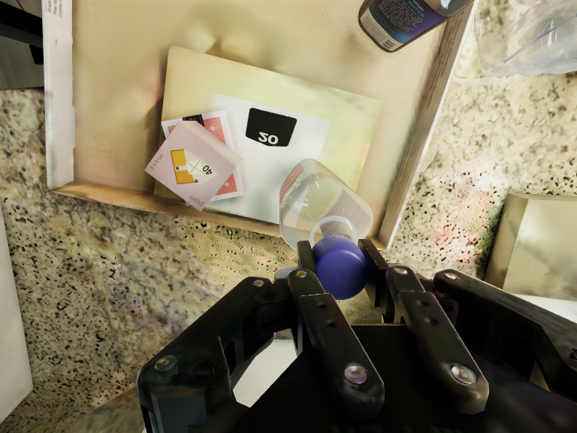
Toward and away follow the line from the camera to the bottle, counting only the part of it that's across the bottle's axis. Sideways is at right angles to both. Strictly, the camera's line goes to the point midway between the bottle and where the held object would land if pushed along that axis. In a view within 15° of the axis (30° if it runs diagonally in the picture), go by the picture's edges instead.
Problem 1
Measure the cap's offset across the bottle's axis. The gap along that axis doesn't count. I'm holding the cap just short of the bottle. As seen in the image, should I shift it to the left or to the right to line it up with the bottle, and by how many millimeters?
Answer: To the right, 4.3 mm
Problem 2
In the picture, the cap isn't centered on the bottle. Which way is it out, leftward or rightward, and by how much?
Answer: Leftward, 4.3 mm
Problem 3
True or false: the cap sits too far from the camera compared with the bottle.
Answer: False
